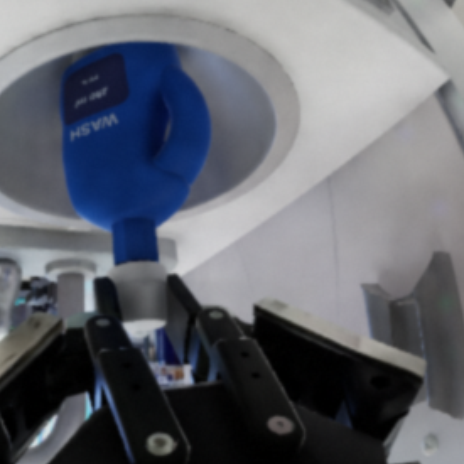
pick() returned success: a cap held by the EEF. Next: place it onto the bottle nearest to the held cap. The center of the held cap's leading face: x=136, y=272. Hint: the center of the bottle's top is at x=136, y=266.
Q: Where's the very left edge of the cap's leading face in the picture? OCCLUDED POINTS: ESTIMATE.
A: x=106, y=274
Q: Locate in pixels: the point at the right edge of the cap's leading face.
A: x=166, y=269
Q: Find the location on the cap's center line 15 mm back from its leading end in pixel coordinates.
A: x=139, y=307
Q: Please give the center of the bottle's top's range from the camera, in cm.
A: 17.5 cm
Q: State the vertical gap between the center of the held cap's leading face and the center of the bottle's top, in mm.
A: 3.3 mm
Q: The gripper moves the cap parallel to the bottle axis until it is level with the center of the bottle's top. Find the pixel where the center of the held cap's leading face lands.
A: x=135, y=264
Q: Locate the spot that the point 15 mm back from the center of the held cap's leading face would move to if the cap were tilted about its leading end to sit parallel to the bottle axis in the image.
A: x=138, y=307
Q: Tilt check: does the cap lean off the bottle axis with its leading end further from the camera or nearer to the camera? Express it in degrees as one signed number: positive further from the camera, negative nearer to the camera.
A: 2
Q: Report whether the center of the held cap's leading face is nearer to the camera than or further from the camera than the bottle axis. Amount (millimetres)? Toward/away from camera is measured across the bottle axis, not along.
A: Unclear from this view: probably between 11.0 mm nearer and 1.0 mm nearer. I'd look again from closer, or from another side.
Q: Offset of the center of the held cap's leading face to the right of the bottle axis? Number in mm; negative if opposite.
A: -0.4
